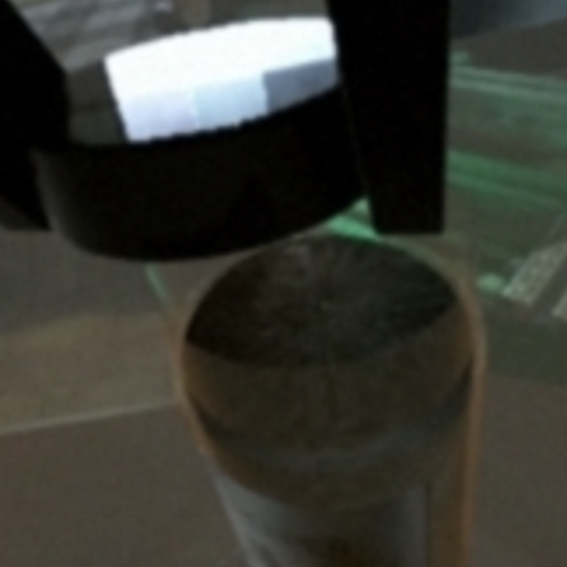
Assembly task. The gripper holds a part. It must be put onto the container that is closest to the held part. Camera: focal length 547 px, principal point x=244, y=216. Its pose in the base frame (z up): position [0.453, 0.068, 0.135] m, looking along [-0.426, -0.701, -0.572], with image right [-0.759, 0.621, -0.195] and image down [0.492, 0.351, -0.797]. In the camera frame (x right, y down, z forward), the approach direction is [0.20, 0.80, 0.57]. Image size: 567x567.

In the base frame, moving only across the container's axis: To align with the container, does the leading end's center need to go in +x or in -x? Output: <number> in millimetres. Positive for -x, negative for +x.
1.6

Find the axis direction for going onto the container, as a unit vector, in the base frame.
[0.00, 0.00, -1.00]

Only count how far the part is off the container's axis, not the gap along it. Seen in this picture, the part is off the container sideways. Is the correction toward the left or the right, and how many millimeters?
Toward the right, 8.4 mm

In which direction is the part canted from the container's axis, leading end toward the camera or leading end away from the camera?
Toward

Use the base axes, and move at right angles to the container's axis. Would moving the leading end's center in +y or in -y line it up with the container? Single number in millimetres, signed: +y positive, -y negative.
12.7

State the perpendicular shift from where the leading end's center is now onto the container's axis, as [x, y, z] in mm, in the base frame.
[-1.6, 12.7, 0.0]

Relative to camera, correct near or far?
Near

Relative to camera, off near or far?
Far
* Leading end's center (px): x=219, y=162
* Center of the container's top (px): x=317, y=316
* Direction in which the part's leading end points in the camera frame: [0.18, 0.85, 0.50]
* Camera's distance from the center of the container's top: 7.8 cm
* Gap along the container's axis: 21.7 mm
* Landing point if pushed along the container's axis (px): x=251, y=283
